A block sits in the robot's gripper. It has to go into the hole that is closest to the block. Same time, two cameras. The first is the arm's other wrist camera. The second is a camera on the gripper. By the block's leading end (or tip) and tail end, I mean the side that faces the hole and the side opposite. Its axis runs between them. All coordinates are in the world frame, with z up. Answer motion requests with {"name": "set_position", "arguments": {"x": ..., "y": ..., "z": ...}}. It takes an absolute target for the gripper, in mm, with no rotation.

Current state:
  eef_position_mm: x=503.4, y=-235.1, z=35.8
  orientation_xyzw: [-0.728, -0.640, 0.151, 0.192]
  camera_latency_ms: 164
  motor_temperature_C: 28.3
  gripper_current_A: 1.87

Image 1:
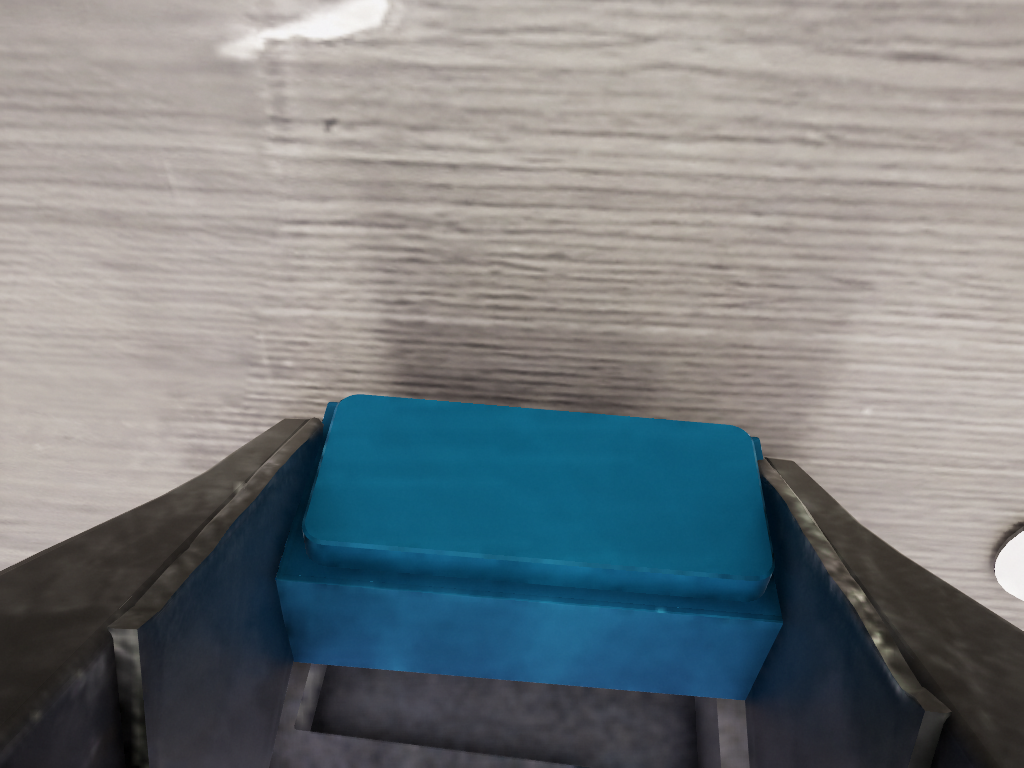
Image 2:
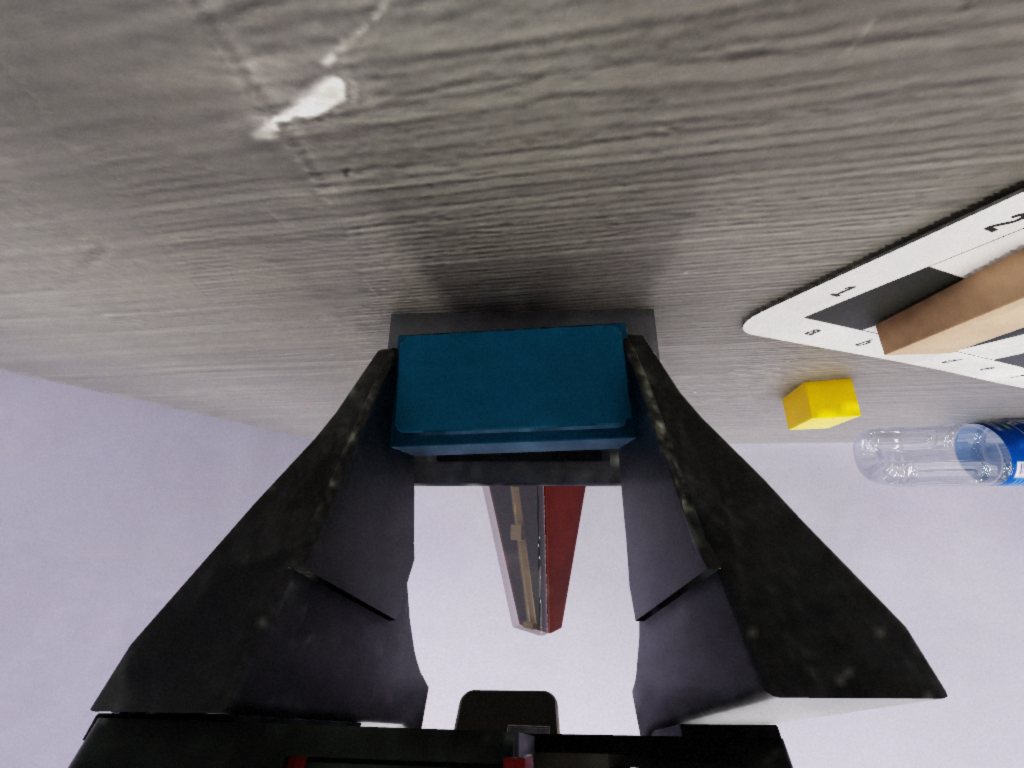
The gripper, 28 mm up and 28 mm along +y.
{"name": "set_position", "arguments": {"x": 503.4, "y": -207.1, "z": 63.8}}
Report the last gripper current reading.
1.87 A
